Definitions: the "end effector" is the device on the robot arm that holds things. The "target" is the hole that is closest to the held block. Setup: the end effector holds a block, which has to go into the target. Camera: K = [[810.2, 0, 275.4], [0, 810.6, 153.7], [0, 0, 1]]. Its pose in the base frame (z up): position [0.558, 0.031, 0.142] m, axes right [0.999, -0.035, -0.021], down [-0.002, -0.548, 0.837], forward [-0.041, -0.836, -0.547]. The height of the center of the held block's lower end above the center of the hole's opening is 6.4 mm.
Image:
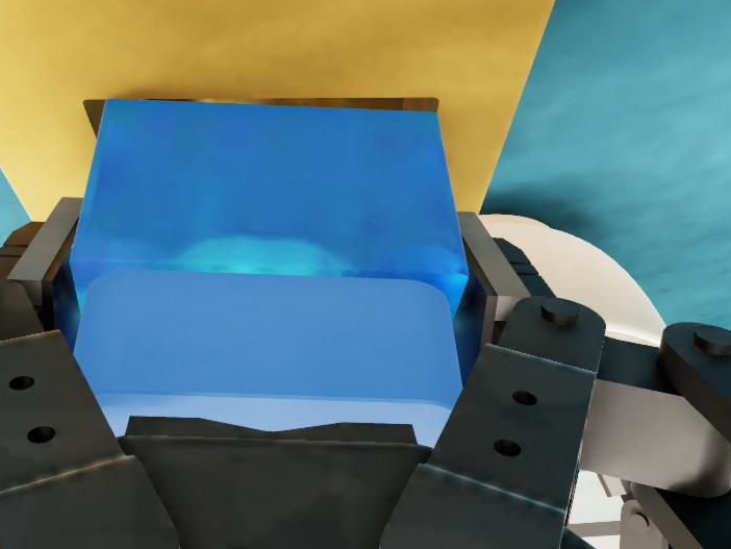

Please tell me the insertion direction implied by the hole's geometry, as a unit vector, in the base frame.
[0.00, 0.00, -1.00]

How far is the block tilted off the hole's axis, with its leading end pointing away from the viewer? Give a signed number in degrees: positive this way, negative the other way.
11

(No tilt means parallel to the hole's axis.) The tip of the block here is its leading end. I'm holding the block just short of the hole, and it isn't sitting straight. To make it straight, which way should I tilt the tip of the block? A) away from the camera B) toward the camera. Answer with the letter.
B

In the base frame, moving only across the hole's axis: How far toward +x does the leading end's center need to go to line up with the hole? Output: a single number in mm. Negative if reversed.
0

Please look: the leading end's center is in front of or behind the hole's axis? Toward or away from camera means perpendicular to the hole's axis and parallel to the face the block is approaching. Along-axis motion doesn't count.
In front

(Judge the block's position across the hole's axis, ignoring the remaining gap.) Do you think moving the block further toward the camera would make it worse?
Yes

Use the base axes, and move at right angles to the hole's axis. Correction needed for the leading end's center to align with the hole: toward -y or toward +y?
-y

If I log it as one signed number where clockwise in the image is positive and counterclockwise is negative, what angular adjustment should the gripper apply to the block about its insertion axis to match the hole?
-5°

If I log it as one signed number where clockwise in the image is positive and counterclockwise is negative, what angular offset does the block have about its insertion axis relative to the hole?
5°

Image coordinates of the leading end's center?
x=266, y=213

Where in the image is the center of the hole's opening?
x=267, y=190

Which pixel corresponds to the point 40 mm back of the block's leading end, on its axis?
x=262, y=385

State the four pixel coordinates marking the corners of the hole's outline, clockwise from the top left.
x=80, y=98, x=441, y=97, x=405, y=258, x=142, y=257

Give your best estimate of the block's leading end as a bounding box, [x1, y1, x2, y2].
[104, 97, 440, 302]

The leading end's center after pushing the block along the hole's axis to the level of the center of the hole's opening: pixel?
x=267, y=188

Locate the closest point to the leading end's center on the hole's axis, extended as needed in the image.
x=266, y=216
